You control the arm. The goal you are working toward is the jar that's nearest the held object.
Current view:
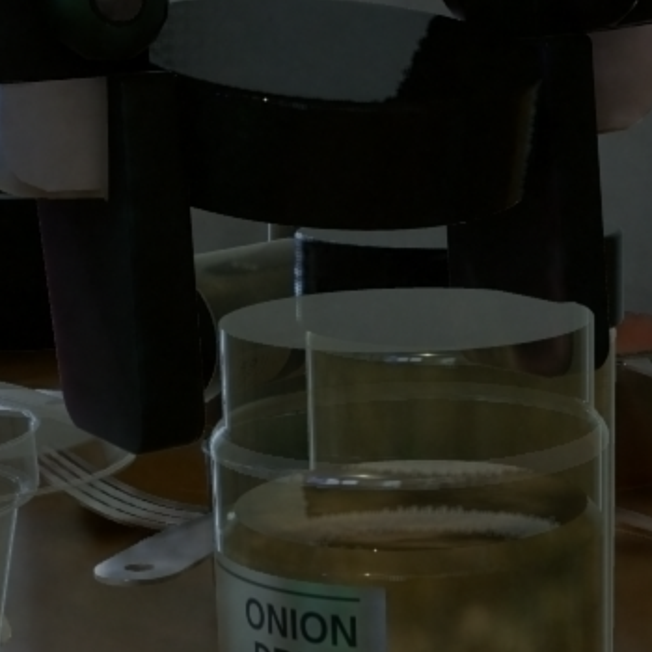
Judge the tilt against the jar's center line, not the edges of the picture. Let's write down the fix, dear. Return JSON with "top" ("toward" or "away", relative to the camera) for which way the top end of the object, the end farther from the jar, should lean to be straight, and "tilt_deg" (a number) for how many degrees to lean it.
{"top": "away", "tilt_deg": 11.7}

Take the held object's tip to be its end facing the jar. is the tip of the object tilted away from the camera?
yes

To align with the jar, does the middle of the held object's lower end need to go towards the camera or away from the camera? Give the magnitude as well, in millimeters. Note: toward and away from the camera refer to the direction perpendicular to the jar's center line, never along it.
towards, 4.8 mm

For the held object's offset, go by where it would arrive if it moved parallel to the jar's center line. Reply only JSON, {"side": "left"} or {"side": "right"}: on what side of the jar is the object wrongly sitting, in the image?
{"side": "left"}

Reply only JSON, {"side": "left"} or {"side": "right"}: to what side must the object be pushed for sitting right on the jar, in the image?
{"side": "right"}

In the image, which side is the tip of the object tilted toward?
Left

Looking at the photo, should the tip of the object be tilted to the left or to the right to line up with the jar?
To the right.

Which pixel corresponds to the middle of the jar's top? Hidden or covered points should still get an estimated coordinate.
(406, 315)

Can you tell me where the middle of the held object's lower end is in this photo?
(321, 162)

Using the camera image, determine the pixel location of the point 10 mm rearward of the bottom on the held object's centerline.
(327, 68)

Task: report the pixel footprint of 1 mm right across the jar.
9.5

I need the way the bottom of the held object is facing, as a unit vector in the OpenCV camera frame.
[-0.10, 0.90, 0.43]

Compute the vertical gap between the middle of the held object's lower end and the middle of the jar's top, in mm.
15.6 mm

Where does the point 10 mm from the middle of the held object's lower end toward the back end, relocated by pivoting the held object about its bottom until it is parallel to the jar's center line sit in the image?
(318, 65)

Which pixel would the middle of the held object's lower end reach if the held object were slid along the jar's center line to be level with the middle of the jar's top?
(325, 309)
